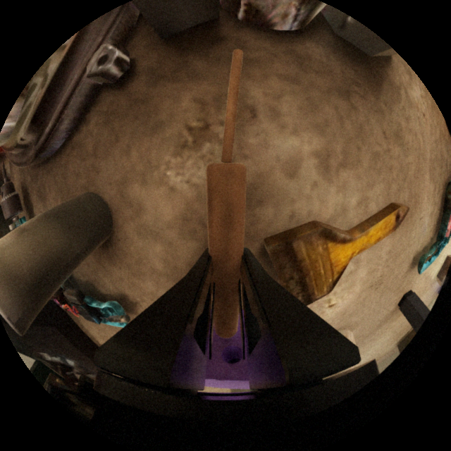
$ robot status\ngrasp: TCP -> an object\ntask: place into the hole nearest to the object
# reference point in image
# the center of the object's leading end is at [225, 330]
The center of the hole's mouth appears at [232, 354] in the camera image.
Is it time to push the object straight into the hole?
No. Tilt the object's back end 8° left, pivoting on its leading end. Move the object 11 mm towards the camera. Then slide it straight in.
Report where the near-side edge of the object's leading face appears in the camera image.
[228, 339]
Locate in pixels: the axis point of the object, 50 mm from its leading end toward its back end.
[226, 287]
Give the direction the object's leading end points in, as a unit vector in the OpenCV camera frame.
[-0.01, 0.93, 0.37]
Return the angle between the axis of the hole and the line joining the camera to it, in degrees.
22°
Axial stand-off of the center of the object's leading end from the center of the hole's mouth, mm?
Unclear from this far: probably 23 to 41 mm. A closer look would help.
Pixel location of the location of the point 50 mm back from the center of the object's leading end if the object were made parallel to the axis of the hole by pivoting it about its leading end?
[216, 290]
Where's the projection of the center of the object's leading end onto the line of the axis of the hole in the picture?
[228, 340]
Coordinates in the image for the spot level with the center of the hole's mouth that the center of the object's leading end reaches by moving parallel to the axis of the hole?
[229, 345]
